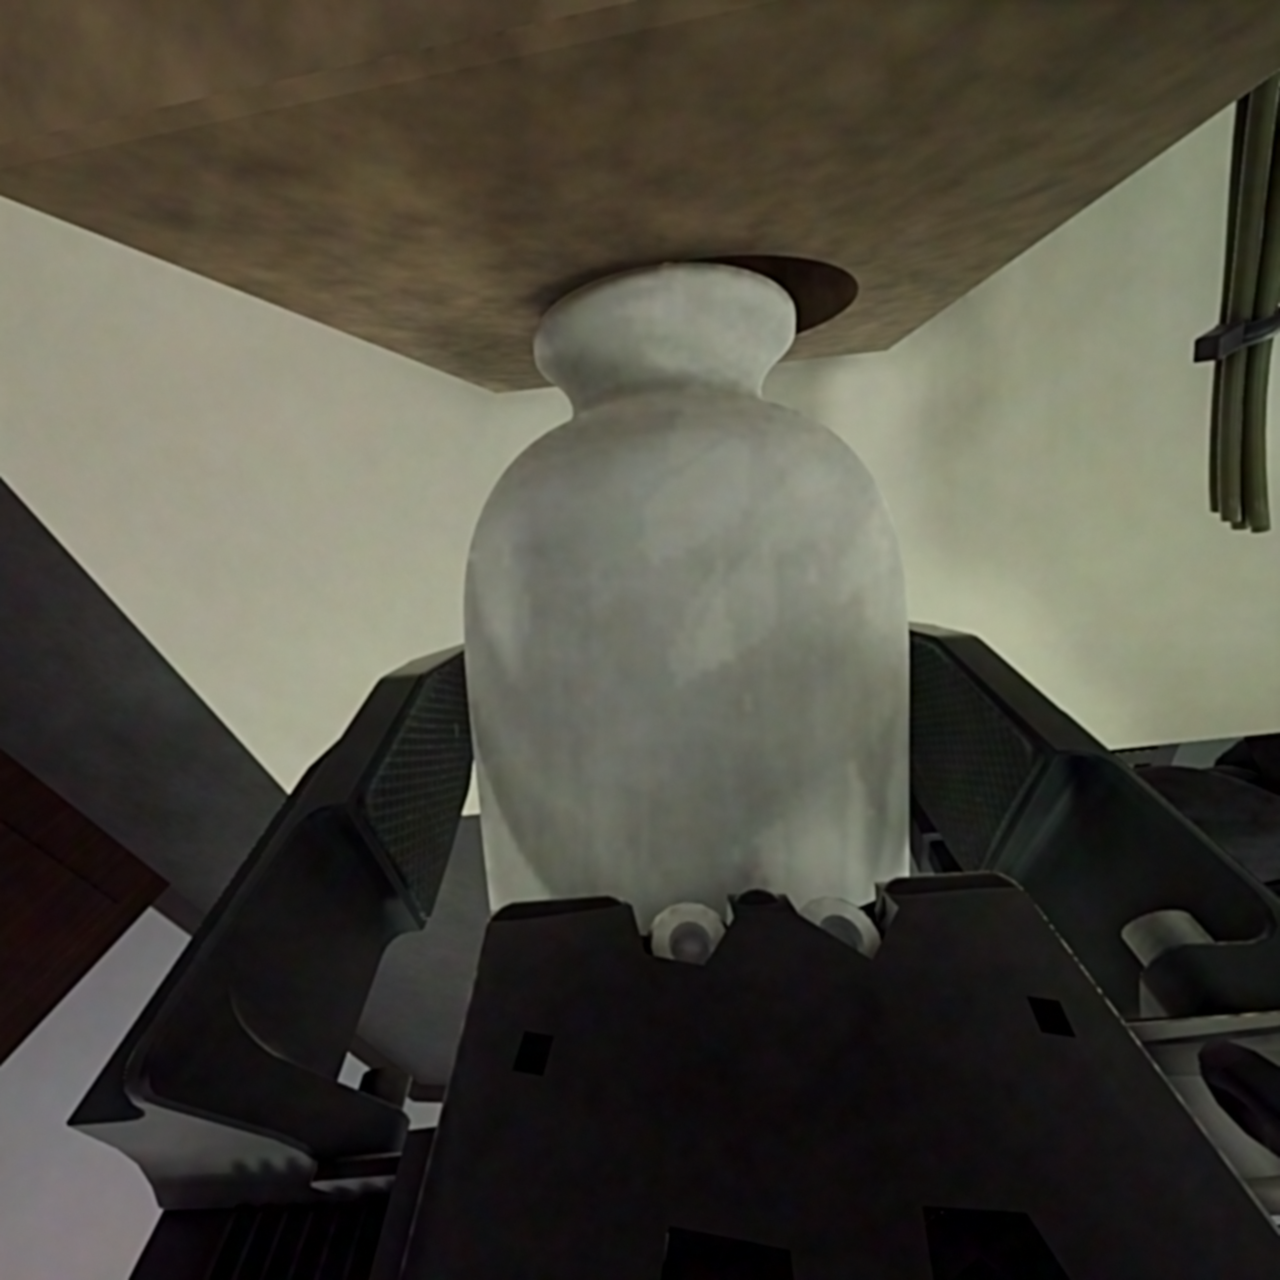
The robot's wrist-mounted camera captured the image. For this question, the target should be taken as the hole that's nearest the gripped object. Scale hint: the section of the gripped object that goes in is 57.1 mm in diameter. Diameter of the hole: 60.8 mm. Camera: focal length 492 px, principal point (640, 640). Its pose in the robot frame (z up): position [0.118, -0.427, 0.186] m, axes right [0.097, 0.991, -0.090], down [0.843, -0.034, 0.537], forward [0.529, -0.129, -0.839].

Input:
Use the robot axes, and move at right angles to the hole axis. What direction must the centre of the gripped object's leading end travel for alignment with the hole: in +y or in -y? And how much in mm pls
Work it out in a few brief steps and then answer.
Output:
Move right ≈ 6.0 mm, along [0.00, 1.00, -0.03]
Move away from the camera ≈ 12.4 mm, along [0.25, -0.03, -0.97]
y: 6.0 × 1.0 + 12.4 × -0.03 = 5.6 mm
Final answer: +y, 5.6 mm
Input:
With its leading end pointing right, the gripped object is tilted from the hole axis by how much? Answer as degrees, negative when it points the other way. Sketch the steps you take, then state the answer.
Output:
Leading end at (661, 344)
50 mm back along its center line: (678, 619)
If it were straight, that would be at (676, 611)
The difference has a component of 3.7 px right
At about 4.96 px/mm, that's 3.7 / 4.96 = 0.7 mm
Its back end leans asin(0.7 / 50) = 1° that way, so its leading end points left
Final answer: -1
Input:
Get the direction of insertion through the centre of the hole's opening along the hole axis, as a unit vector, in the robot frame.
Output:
[-0.97, 0.00, -0.25]
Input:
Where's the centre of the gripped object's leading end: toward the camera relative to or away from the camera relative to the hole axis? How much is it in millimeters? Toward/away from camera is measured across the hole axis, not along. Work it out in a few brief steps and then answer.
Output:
Leading end at (661, 344), hole at (692, 322)
Gap along the axis ≈ 6.3 mm
Pushed straight in, it lands at (659, 304)
Its miss has a component of 21.1 px toward the camera
Scale that way ≈ 1.69 px/mm
Offset = 21.1 / 1.69 = 12.5 mm
Final answer: Toward, 12.5 mm
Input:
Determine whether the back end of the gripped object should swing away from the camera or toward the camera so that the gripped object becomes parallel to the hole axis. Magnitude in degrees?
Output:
Away, 11 degrees
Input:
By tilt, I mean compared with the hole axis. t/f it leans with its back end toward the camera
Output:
true
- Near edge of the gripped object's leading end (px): (652, 263)
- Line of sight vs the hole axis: 75 degrees
